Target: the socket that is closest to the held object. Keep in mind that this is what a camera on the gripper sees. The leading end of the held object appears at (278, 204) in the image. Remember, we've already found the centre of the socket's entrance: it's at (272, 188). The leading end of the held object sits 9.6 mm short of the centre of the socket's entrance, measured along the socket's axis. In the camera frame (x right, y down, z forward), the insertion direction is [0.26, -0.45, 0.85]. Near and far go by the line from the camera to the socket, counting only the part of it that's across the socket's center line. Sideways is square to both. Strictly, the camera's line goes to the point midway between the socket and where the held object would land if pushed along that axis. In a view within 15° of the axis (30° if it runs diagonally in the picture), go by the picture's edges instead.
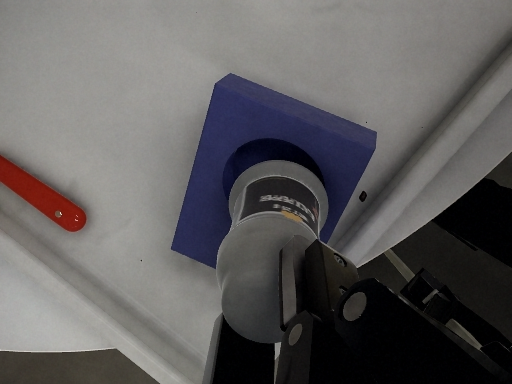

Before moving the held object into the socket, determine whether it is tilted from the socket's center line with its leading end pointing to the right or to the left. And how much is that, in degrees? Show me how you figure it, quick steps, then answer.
Leading end at (278, 204)
50 mm back along its center line: (270, 272)
If it were straight, that would be at (247, 272)
The difference has a component of 20.6 px to the right
At about 2.89 px/mm, that's 20.6 / 2.89 = 7.1 mm
Its back end leans asin(7.1 / 50) = 8° that way, so its leading end points to the left
Final answer: left, 8°
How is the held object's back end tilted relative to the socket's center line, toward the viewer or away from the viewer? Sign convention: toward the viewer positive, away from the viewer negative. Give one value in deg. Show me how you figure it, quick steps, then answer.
Leading end at (278, 204)
50 mm back along its center line: (270, 272)
If it were straight, that would be at (247, 272)
The difference has a component of 8.9 px toward the viewer
At about 2.21 px/mm, that's 8.9 / 2.21 = 4.0 mm
Its back end leans asin(4.0 / 50) = 5° that way, so its leading end points away from the viewer
Final answer: +5
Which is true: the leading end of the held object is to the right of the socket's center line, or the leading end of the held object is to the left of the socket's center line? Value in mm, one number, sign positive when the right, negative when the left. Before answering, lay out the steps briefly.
Leading end at (278, 204), socket at (272, 188)
Gap along the axis ≈ 9.6 mm
Pushed straight in, it lands at (282, 194)
Its miss has a component of 12.4 px to the right
Scale that way ≈ 2.15 px/mm
Offset = 12.4 / 2.15 = 5.8 mm
Final answer: +5.8
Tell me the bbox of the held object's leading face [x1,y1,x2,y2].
[229, 158, 328, 245]
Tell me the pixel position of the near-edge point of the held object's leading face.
(298, 162)
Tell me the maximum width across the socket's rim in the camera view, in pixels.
105 px
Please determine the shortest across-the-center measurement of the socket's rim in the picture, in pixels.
91 px
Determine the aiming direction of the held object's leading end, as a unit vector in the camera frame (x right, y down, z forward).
[0.10, -0.45, 0.89]
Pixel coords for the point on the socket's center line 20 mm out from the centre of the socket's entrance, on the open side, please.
(261, 208)
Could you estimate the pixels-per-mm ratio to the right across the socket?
2.1
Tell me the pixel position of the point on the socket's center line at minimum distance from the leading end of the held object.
(267, 197)
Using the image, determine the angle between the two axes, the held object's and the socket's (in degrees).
9°
